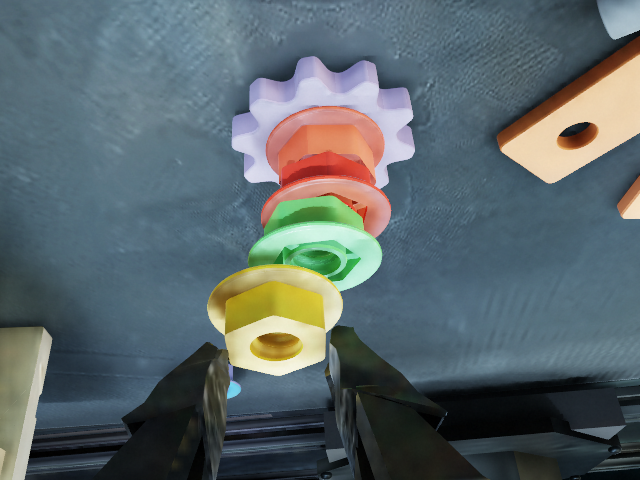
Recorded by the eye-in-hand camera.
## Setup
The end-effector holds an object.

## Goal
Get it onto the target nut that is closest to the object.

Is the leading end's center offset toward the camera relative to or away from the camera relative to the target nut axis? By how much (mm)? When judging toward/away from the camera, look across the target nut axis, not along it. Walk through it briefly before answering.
Leading end at [275, 305], target nut at [315, 265]
Gap along the axis ≈ 7.9 mm
Pushed straight on, it lands at [275, 278]
Its miss has a component of 11.8 px away from the camera
Scale that way ≈ 1.93 px/mm
Offset = 11.8 / 1.93 = 6.1 mm
=> away, 6.1 mm

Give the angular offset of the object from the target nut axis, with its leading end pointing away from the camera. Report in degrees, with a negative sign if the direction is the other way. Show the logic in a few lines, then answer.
If it were straight, the object would be seen about 63° from end-on
It's seen about 54° from end-on
Its back end leans 63 - 54 = 9° toward the camera, so its leading end points away from the camera
=> 9

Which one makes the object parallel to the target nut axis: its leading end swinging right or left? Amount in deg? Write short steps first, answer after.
Leading end at [275, 305]
10 mm back along its center line: [276, 338]
If it were straight, that would be at [276, 341]
The difference has a component of 0.2 px right
At about 4.06 px/mm, that's 0.2 / 4.06 = 0.0 mm
Its back end leans asin(0.0 / 10) = 0° that way
=> 0°

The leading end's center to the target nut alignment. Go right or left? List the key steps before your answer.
Leading end at [275, 305], target nut at [315, 265]
Gap along the axis ≈ 7.9 mm
Pushed straight on, it lands at [275, 278]
Its miss has a component of 40.9 px left
Scale that way ≈ 3.84 px/mm
Offset = 40.9 / 3.84 = 10.7 mm
=> right
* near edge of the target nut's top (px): [316, 226]
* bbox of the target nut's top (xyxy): [247, 226, 382, 296]
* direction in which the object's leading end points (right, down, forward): [-0.07, -0.74, 0.67]
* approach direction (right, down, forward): [-0.06, -0.84, 0.55]
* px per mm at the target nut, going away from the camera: 2.0
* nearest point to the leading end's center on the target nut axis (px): [317, 292]
